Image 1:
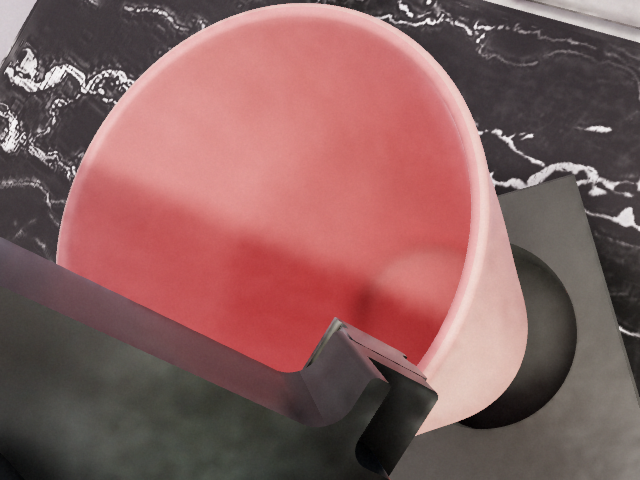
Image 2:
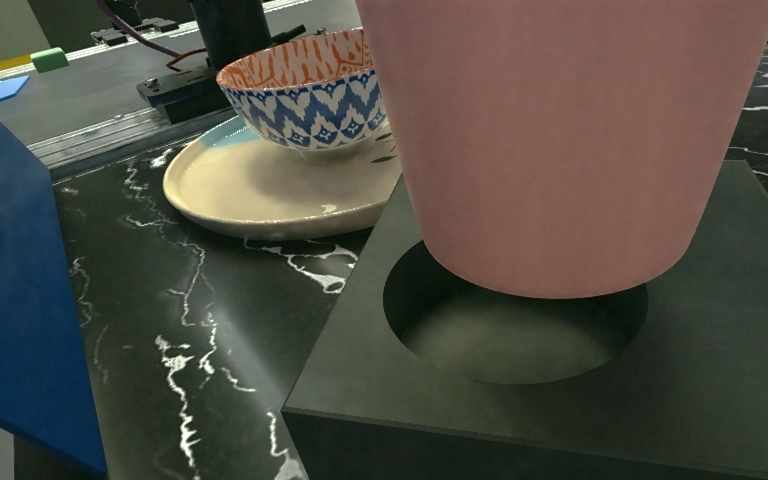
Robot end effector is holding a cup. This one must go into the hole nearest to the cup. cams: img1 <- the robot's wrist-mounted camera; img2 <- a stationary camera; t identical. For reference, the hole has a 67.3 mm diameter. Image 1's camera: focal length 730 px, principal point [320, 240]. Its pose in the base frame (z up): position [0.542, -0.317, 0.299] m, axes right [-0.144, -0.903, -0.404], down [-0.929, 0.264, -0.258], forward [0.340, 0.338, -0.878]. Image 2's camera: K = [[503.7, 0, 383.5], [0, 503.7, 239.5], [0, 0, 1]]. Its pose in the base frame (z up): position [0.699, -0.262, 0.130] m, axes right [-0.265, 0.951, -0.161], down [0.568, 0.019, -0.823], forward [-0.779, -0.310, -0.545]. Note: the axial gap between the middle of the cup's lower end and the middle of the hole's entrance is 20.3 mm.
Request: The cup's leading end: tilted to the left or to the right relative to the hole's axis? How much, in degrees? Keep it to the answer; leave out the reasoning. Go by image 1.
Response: 0°
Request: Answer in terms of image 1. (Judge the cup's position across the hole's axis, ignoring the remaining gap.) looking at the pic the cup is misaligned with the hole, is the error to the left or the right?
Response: to the left
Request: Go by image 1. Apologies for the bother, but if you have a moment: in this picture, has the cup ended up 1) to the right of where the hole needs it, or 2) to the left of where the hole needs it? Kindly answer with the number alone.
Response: 2
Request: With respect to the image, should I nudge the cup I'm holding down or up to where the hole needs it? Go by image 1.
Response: up
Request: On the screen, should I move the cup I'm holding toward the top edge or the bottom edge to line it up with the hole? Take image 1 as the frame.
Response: top
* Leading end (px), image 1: [435, 329]
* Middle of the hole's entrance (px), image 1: [476, 330]
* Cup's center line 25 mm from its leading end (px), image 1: [413, 317]
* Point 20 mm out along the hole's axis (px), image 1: [463, 321]
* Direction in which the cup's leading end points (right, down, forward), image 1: [0.40, 0.26, 0.88]
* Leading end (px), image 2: [546, 218]
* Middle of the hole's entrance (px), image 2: [507, 283]
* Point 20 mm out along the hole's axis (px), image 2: [504, 219]
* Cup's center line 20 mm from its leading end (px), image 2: [547, 140]
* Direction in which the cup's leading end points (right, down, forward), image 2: [0.16, 0.82, 0.54]
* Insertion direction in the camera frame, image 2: [0.16, 0.82, 0.55]
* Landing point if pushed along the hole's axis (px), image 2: [545, 284]
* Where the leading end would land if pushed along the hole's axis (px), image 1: [450, 338]
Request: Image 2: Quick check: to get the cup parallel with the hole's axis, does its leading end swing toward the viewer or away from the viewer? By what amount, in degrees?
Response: 0°
